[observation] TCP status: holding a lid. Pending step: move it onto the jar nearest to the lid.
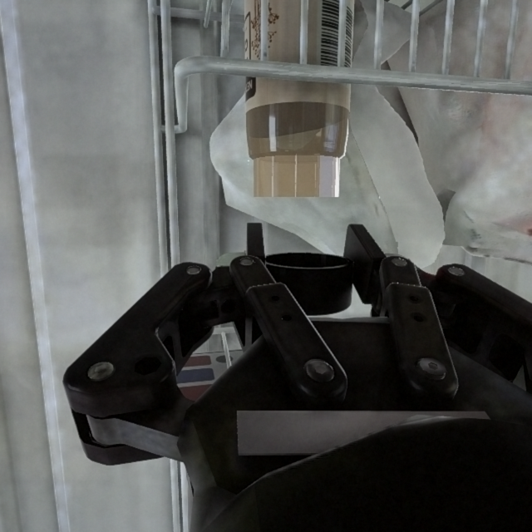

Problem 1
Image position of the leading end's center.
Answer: [305, 259]

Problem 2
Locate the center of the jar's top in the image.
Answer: [295, 197]

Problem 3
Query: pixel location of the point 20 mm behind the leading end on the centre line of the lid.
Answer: [304, 300]

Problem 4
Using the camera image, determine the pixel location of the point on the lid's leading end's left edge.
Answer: [258, 258]

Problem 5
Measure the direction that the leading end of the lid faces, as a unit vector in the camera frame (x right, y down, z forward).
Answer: [0.01, -0.98, -0.19]

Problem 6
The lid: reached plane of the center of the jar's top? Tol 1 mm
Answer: no

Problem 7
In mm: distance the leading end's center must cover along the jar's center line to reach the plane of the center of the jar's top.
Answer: 28.2 mm

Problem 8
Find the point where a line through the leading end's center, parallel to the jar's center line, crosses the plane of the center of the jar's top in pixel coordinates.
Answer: [307, 197]
